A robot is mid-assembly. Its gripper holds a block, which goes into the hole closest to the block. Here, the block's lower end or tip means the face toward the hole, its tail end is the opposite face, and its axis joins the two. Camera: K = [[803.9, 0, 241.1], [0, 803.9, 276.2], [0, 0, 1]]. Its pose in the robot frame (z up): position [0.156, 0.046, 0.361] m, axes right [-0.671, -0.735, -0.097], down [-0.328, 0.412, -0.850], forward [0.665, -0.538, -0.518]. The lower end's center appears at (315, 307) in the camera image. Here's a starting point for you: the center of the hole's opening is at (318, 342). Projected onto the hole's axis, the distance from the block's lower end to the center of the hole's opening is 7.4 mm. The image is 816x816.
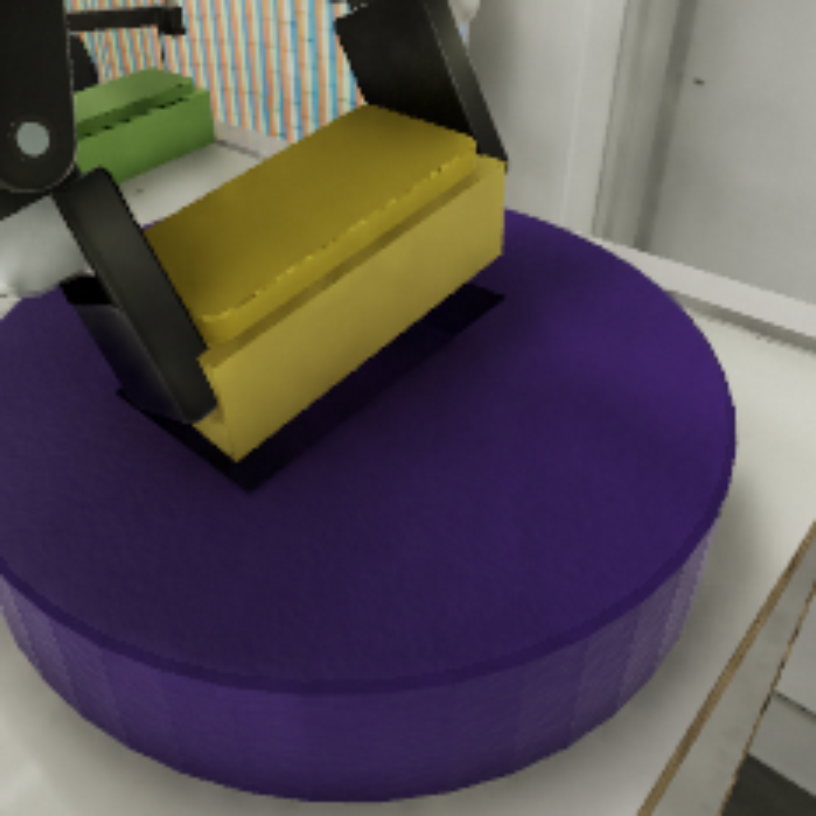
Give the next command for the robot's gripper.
Swing the block's tail end 3° right and 7° to the far side, pivoting on its lower end. Turn it 3° counterclockwise, as seen from its tail end. Then slide it straight in.
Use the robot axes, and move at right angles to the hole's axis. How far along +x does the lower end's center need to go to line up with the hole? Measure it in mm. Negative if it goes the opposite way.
0
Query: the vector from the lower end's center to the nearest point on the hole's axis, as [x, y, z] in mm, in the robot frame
[-0.5, 0.2, 0.0]
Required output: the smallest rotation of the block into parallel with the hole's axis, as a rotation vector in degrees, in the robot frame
[7, 2, 0]
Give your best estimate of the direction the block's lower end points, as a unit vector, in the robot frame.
[0.04, -0.12, -0.99]
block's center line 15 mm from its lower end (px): (306, 238)
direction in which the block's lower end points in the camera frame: [0.16, 0.78, 0.61]
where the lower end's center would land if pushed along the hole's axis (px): (317, 340)
